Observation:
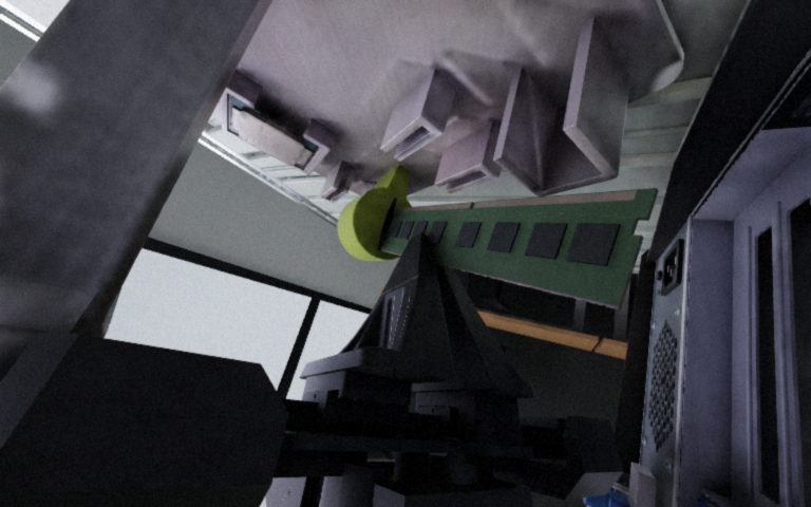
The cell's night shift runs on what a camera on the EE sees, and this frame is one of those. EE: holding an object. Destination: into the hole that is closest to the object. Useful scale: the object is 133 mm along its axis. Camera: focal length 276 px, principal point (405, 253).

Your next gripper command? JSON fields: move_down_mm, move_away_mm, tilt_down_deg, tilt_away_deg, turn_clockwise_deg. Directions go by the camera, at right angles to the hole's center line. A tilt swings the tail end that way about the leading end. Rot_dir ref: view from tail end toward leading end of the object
{"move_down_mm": -4.2, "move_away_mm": 2.1, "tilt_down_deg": -8, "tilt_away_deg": 6, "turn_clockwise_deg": 0}
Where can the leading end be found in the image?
(389, 229)
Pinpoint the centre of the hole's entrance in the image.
(387, 223)
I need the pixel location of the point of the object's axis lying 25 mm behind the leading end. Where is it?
(408, 230)
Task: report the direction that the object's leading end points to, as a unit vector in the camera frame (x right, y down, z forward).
[-0.48, -0.11, 0.87]
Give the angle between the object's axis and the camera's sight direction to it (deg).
25
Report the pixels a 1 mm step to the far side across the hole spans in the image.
1.3
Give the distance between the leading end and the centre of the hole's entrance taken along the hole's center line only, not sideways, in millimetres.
5
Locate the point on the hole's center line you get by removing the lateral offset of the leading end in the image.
(390, 222)
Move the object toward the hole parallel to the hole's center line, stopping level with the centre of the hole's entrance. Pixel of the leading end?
(386, 230)
